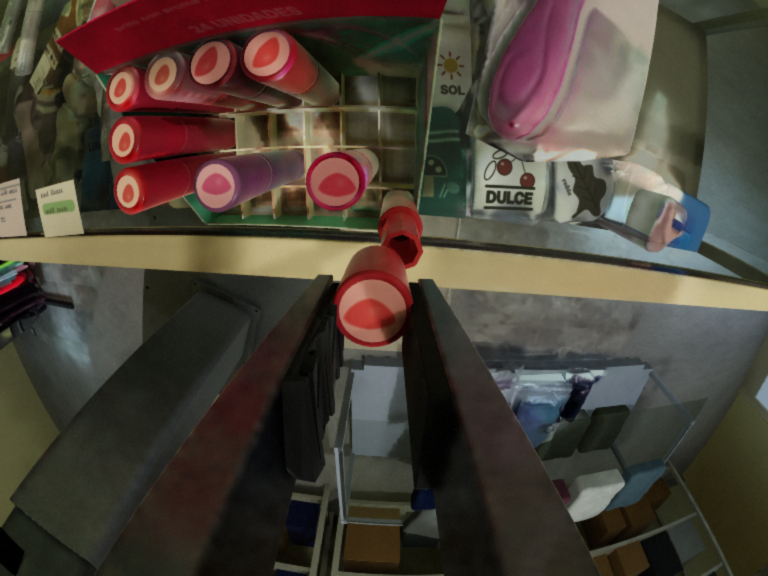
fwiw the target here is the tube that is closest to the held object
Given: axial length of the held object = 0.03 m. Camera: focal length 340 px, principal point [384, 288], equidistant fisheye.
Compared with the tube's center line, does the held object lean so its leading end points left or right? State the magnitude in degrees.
1° left
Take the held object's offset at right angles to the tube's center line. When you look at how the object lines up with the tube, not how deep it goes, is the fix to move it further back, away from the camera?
No
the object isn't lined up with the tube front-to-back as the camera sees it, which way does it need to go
forward, toward the camera
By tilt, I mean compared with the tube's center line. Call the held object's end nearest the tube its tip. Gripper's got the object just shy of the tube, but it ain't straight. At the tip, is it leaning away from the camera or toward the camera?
Away
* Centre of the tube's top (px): [401, 250]
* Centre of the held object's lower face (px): [376, 273]
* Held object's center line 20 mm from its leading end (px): [374, 296]
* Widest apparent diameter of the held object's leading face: 59 px
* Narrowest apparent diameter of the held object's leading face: 56 px
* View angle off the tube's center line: 18°
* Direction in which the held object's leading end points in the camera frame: [0.00, -0.30, 0.96]
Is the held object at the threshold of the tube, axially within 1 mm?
No
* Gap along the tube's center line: 6 mm
